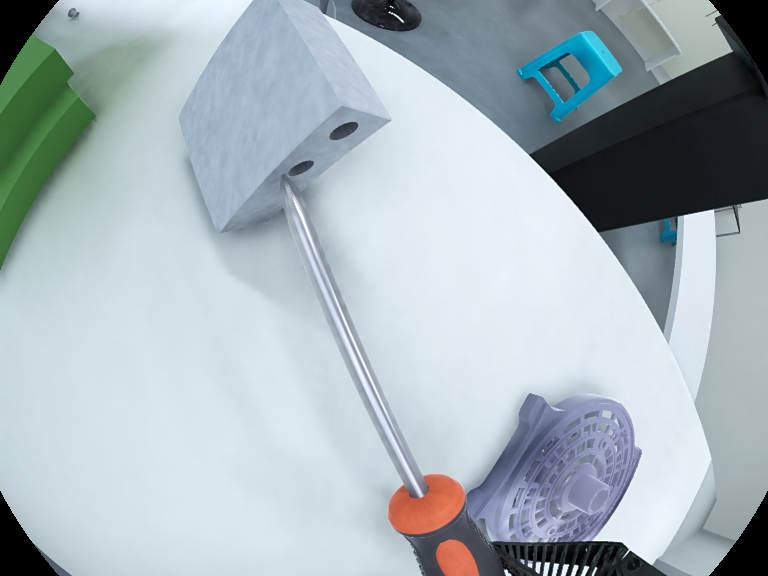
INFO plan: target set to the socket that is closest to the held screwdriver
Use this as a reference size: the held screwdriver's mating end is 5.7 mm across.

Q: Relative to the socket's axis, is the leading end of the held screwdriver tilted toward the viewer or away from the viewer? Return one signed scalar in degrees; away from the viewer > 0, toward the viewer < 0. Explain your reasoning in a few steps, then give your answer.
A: Leading end at (283, 175)
50 mm back along its center line: (357, 363)
If it were straight, that would be at (371, 351)
The difference has a component of 4.6 px toward the viewer
At about 1.13 px/mm, that's 4.6 / 1.13 = 4.1 mm
Its back end leans asin(4.1 / 50) = 5° that way, so its leading end points away from the viewer
So: 5

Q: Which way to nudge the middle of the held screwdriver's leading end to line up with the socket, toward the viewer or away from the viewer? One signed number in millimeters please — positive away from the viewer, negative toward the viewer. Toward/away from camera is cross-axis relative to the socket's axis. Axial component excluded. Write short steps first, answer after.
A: Leading end at (283, 175), socket at (301, 168)
Gap along the axis ≈ 0.7 mm
Pushed straight in, it lands at (282, 173)
Its miss has a component of 4.0 px toward the viewer
Scale that way ≈ 1.42 px/mm
Offset = 4.0 / 1.42 = 2.8 mm
So: 2.8

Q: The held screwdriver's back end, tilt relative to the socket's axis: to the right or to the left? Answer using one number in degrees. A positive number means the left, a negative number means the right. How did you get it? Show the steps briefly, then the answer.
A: Leading end at (283, 175)
50 mm back along its center line: (357, 363)
If it were straight, that would be at (371, 351)
The difference has a component of 17.2 px to the left
At about 4.07 px/mm, that's 17.2 / 4.07 = 4.2 mm
Its back end leans asin(4.2 / 50) = 5° that way, so its leading end points to the right
So: 5
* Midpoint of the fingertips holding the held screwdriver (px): (455, 562)
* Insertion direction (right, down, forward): [-0.45, -0.89, -0.10]
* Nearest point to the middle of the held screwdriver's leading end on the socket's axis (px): (302, 170)
